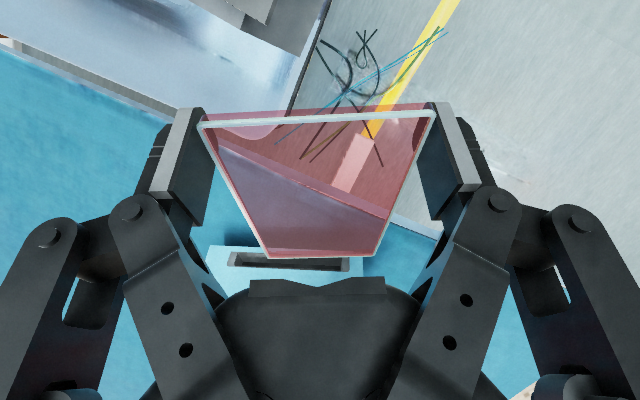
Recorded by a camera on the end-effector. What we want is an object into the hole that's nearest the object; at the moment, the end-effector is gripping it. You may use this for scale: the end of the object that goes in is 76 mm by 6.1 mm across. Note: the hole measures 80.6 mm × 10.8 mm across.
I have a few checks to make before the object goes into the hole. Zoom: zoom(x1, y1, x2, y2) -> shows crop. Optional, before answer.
zoom(170, 60, 440, 330)
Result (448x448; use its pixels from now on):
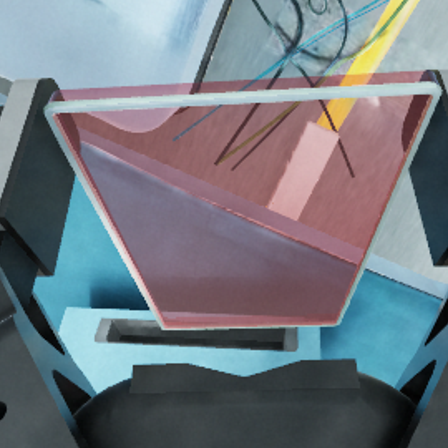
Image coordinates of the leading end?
(251, 322)
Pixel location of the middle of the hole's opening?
(196, 334)
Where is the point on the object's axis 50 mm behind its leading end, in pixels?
(248, 265)
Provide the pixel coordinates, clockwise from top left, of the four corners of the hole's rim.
(110, 319), (285, 327), (285, 349), (105, 341)
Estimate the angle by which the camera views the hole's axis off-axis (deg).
25°
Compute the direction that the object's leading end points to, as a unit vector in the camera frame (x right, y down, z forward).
[0.02, 0.55, 0.84]
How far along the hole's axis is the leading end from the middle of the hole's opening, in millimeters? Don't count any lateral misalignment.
14 mm
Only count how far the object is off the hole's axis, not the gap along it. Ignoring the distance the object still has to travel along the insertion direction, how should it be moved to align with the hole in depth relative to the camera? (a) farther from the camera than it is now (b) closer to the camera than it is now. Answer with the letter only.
a
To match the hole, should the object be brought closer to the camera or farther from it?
Farther
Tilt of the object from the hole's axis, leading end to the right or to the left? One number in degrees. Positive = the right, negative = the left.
1
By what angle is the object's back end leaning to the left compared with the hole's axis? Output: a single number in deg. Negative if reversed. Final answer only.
1
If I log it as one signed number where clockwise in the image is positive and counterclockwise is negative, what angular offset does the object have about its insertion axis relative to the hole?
-4°
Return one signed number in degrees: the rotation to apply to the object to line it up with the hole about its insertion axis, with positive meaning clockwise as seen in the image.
4
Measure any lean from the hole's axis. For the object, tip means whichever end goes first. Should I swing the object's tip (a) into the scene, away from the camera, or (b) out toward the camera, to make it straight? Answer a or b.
b
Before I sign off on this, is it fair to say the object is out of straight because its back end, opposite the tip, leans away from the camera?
No
